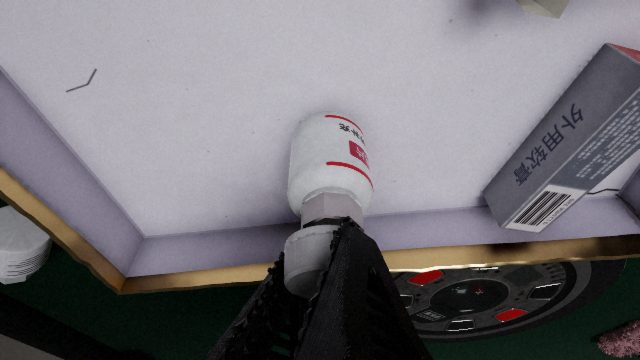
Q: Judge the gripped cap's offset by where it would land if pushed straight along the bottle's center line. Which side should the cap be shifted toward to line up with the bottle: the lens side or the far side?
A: the lens side
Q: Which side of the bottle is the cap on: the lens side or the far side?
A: the far side
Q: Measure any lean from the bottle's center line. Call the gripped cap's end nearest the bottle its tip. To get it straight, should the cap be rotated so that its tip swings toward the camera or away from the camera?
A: Away from the camera
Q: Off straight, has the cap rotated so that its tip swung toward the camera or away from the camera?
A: Toward the camera
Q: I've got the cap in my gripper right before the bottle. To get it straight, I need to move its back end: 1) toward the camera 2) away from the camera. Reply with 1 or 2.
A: 1
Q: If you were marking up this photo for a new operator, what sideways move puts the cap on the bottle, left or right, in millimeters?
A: Right, 2.6 mm
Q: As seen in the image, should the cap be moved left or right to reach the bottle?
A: Right
